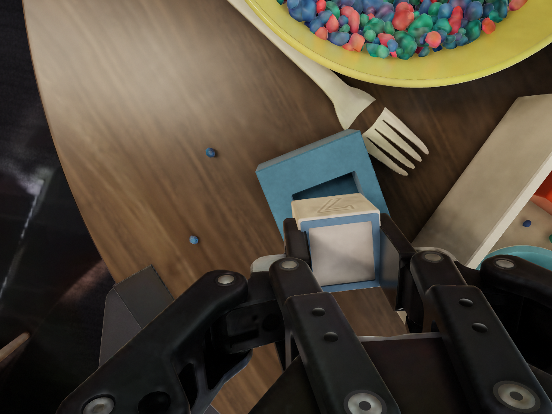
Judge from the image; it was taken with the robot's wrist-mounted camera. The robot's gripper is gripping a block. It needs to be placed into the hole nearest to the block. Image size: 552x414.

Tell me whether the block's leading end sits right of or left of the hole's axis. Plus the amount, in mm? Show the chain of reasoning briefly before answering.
Leading end at (328, 230), hole at (334, 214)
Gap along the axis ≈ 27.2 mm
Pushed straight in, it lands at (322, 216)
Its miss has a component of 12.3 px left
Scale that way ≈ 2.03 px/mm
Offset = 12.3 / 2.03 = 6.1 mm
Final answer: left, 6.1 mm
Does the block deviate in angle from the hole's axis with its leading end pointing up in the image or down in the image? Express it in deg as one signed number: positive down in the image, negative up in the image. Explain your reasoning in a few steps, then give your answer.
Leading end at (328, 230)
30 mm back along its center line: (343, 254)
If it were straight, that would be at (338, 250)
The difference has a component of 3.9 px down in the image
At about 2.65 px/mm, that's 3.9 / 2.65 = 1.5 mm
Its tail end leans asin(1.5 / 30) = 3° that way, so its leading end points up in the image
Final answer: -3
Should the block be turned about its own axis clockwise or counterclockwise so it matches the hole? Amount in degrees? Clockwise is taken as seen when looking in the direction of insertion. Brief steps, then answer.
Across its leading end, its midline runs from (294, 234) to (363, 225)
Matched to the hole, that would run from (296, 242) to (361, 217)
So it's rolled about 15° clockwise
Final answer: counterclockwise, 15°
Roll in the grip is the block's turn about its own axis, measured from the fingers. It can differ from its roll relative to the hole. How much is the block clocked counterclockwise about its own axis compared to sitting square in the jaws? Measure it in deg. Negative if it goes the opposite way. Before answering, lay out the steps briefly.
Across its leading end, its midline runs from (294, 234) to (363, 225)
Square in the fingers, that would run from (294, 232) to (363, 228)
So it's rolled about 4° counterclockwise
Final answer: 4
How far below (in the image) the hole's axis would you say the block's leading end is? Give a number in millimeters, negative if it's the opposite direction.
1.1
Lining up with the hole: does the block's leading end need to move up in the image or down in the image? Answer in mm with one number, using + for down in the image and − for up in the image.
-1.1
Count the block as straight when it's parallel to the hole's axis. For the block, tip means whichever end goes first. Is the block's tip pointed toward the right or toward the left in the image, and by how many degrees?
Toward the left, 3°
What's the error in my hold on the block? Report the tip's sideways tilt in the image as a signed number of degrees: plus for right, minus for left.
-3°
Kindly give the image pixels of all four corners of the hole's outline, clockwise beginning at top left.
(290, 195), (355, 169), (378, 233), (314, 256)
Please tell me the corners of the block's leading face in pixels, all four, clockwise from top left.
(290, 200), (360, 191), (365, 258), (297, 267)
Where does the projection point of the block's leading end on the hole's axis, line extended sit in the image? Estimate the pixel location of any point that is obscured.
(342, 227)
